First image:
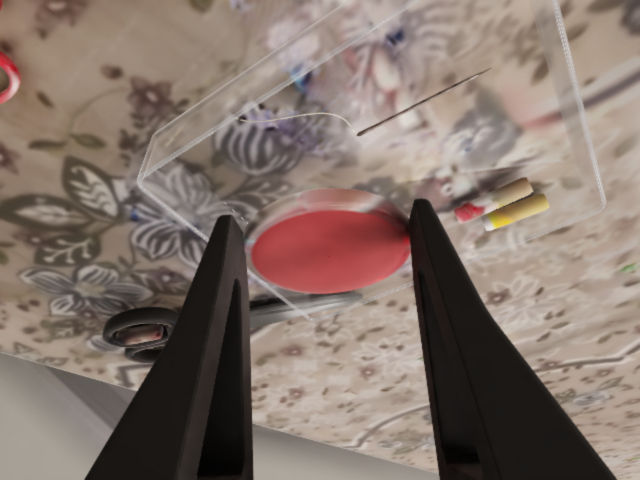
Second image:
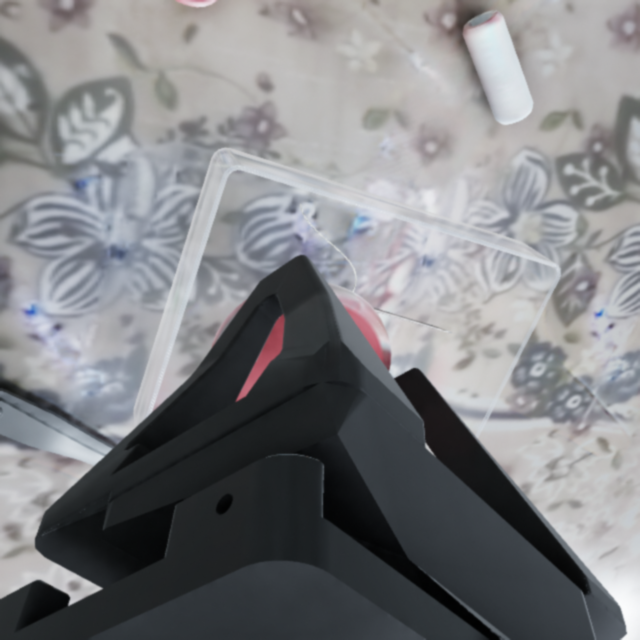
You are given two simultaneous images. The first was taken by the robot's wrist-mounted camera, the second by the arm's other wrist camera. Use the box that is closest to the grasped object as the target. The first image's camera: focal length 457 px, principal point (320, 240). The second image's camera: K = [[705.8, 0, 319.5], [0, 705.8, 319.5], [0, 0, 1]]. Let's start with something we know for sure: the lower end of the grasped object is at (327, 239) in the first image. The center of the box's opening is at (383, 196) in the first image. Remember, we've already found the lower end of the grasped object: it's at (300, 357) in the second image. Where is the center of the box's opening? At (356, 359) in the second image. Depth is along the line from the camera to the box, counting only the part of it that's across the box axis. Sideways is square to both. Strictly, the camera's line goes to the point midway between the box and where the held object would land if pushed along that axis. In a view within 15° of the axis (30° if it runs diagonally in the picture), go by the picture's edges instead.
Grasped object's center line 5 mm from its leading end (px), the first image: (328, 254)
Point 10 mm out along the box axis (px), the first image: (388, 222)
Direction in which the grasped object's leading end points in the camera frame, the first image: [-0.06, -0.83, 0.55]
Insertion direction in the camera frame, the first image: [-0.04, -0.74, 0.67]
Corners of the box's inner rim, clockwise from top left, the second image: (230, 165), (562, 268), (445, 496), (137, 454)
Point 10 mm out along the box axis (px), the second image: (367, 376)
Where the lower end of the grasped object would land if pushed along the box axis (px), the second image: (294, 347)
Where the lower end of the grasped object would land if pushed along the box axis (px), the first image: (326, 224)
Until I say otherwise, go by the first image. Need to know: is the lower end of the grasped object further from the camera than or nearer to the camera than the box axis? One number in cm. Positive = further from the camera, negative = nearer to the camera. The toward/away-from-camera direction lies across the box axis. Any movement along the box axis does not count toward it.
0.81
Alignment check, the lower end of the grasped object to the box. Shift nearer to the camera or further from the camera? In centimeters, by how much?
0.81 cm nearer
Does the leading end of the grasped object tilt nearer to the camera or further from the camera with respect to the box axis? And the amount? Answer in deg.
9° nearer
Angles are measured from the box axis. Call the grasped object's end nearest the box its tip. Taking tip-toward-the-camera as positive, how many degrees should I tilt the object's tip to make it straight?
-9 degrees
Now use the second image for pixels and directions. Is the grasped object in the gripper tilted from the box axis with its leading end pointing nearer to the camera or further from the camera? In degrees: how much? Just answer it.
2° nearer
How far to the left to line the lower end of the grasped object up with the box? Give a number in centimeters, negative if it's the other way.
-1.30
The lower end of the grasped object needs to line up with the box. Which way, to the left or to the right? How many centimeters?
1.30 cm right
